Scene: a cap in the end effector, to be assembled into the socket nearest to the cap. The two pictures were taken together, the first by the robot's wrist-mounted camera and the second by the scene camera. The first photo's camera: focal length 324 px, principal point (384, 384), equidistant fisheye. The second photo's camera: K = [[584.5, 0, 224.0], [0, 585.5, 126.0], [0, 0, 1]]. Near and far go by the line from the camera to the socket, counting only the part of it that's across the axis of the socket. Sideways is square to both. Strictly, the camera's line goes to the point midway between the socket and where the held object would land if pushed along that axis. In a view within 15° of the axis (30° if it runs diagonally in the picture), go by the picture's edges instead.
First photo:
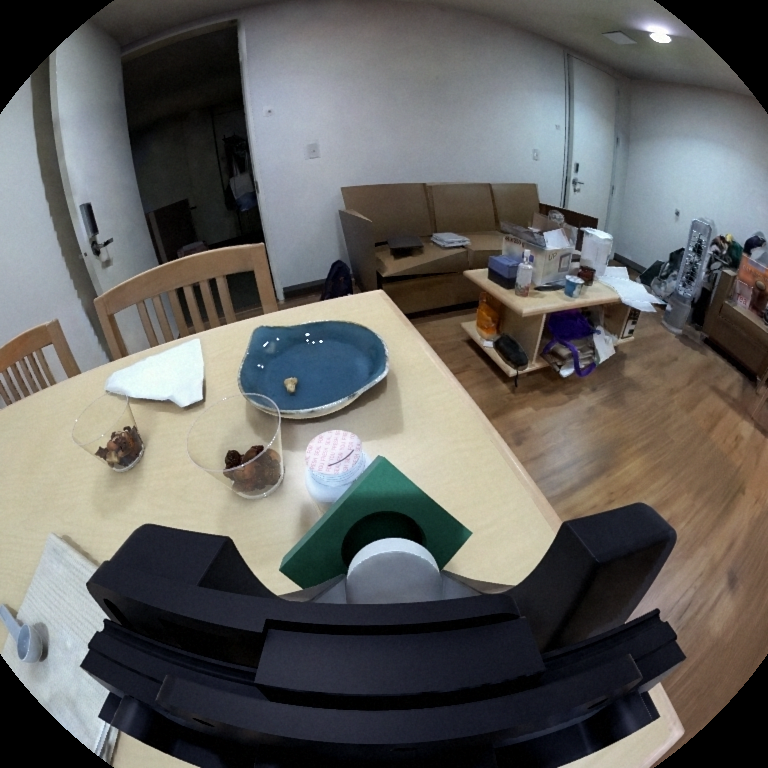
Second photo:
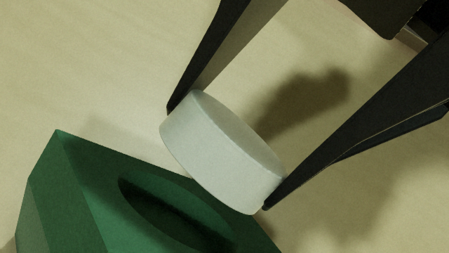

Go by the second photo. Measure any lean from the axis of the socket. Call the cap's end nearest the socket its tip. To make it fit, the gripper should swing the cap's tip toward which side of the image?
Right
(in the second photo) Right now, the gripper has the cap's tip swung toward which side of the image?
Left
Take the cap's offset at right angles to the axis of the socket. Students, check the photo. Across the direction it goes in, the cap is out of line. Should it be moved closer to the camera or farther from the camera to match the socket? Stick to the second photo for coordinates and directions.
Closer
